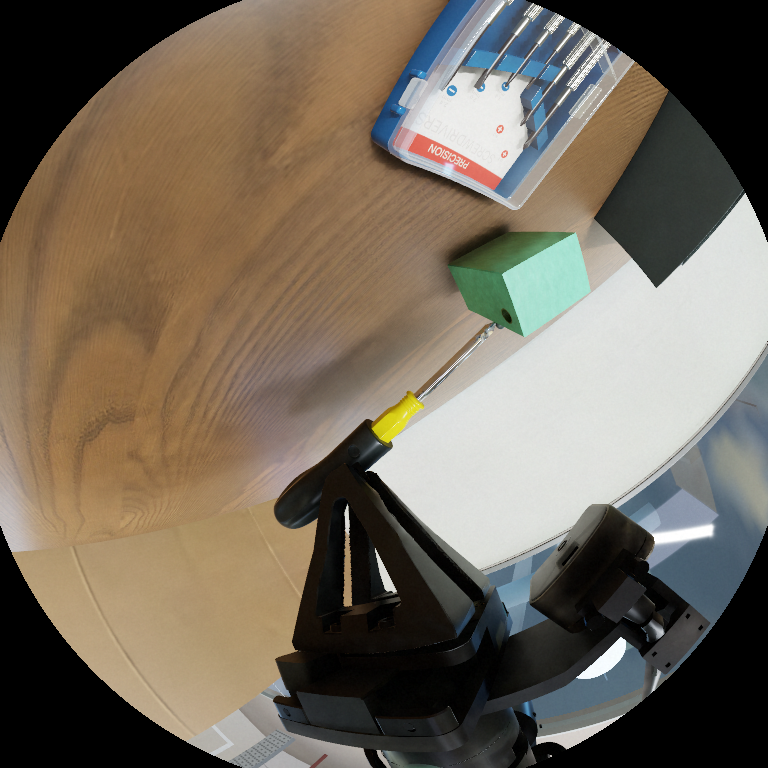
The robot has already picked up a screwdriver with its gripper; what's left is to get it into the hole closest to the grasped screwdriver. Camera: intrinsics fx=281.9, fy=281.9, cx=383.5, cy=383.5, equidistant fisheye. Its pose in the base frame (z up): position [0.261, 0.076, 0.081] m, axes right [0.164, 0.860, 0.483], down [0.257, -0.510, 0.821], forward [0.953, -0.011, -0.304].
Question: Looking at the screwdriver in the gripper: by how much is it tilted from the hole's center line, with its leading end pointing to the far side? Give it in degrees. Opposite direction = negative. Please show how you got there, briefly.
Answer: If it were straight, the screwdriver would be seen about 69° from end-on
It's seen about 75° from end-on
Its rear end leans 75 - 69 = 6° to the far side, so its leading end points to the near side
So: -6
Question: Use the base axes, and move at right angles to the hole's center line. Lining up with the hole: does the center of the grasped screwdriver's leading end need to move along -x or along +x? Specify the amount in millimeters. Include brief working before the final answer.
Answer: Move toward the bottom of the picture ≈ 0.3 mm, along [0.28, 0.02, 0.96]
Move to the far side ≈ 0.1 mm, along [0.96, 0.08, -0.28]
x: 0.3 × 0.28 + 0.1 × 0.96 = 0.2 mm
So: 0.2 mm +x
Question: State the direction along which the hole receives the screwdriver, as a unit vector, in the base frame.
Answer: [-0.08, 1.00, 0.00]
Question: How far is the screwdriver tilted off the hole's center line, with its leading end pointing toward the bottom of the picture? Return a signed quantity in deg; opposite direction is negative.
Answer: -12
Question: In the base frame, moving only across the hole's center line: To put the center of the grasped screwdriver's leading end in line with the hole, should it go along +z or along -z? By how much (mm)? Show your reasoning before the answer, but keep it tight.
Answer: Move toward the bottom of the picture ≈ 0.3 mm, along [0.28, 0.02, 0.96]
Move to the far side ≈ 0.1 mm, along [0.96, 0.08, -0.28]
z: 0.3 × 0.96 + 0.1 × -0.28 = 0.3 mm
So: 0.3 mm +z
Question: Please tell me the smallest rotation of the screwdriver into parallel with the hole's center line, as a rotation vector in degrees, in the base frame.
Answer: [10, 1, -8]
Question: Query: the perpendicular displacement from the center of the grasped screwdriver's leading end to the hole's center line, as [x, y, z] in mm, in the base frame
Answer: [0.1, 0.0, 0.3]
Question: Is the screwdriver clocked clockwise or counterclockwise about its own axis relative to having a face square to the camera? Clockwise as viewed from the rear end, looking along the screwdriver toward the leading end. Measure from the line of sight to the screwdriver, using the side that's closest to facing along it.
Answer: clockwise
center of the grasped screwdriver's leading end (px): (494, 323)
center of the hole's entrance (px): (506, 316)
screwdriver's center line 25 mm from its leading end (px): (454, 362)
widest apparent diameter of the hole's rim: 15 px
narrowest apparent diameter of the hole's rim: 6 px
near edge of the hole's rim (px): (509, 314)
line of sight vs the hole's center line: 66 degrees
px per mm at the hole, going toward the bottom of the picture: 2.3
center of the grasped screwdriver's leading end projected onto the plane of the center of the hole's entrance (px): (506, 315)
